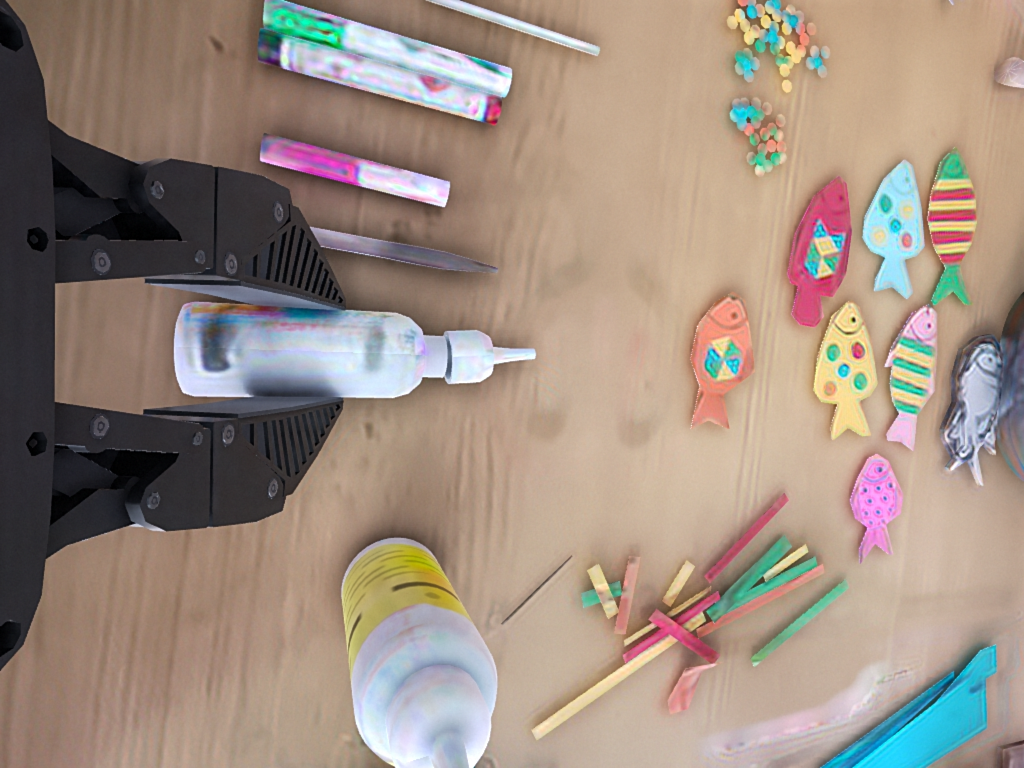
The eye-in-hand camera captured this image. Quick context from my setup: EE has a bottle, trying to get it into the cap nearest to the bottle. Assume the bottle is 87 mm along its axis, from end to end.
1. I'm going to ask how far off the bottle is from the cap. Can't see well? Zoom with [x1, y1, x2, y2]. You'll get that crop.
[300, 230, 510, 440]
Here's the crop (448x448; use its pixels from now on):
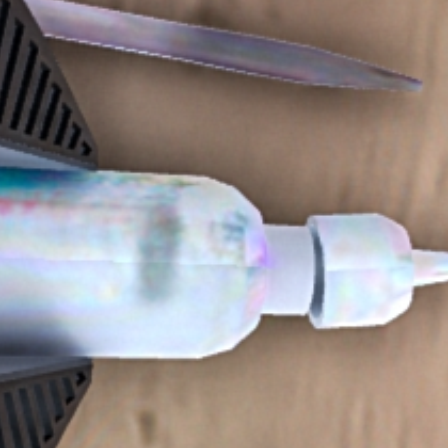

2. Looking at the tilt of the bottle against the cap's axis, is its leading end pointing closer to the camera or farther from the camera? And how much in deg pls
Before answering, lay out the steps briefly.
If it were straight, the bottle would be seen about 78° from end-on
It's seen about 77° from end-on
Its rear end leans 78 - 77 = 1° closer to the camera, so its leading end points farther from the camera
=> farther, 1°
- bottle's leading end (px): (304, 270)
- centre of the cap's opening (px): (313, 271)
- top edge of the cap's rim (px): (311, 223)
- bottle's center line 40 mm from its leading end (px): (67, 263)
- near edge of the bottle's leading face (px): (314, 270)
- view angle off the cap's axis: 78°
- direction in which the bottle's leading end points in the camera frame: [0.94, 0.01, 0.34]
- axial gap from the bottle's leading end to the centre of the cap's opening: 1.7 mm
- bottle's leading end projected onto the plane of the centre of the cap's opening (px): (313, 270)
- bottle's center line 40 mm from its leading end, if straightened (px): (67, 280)
